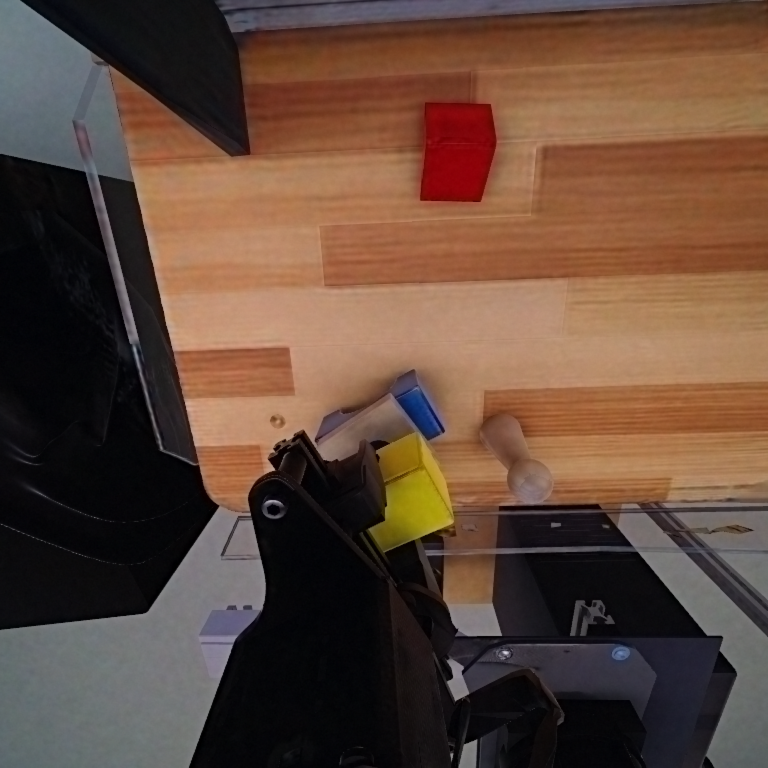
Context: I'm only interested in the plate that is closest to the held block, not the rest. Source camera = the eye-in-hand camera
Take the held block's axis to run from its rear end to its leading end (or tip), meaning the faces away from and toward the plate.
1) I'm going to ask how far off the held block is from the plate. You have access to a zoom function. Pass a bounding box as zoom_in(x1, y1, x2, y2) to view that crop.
zoom_in(270, 310, 540, 580)
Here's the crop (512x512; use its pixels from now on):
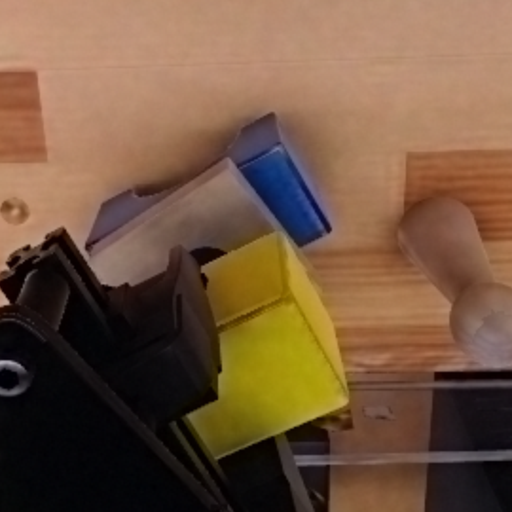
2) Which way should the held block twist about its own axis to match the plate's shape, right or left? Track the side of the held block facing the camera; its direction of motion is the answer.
Left
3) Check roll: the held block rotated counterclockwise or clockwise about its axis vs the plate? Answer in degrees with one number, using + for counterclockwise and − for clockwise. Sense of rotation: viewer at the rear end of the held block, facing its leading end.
-8
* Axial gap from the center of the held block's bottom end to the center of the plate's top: 18 mm
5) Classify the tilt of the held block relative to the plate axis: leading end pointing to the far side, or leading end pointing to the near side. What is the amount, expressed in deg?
1 degree to the far side
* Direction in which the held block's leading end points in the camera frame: [0.02, -0.30, 0.95]
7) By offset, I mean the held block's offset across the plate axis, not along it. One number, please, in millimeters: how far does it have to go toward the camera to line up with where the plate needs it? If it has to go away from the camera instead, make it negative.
+3 mm
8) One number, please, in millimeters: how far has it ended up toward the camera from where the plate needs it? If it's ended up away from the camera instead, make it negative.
-3 mm
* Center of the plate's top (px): (205, 278)
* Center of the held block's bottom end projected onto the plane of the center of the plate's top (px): (195, 289)
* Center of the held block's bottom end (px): (192, 329)
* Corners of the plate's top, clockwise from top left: (84, 262), (228, 166), (326, 293), (185, 378)
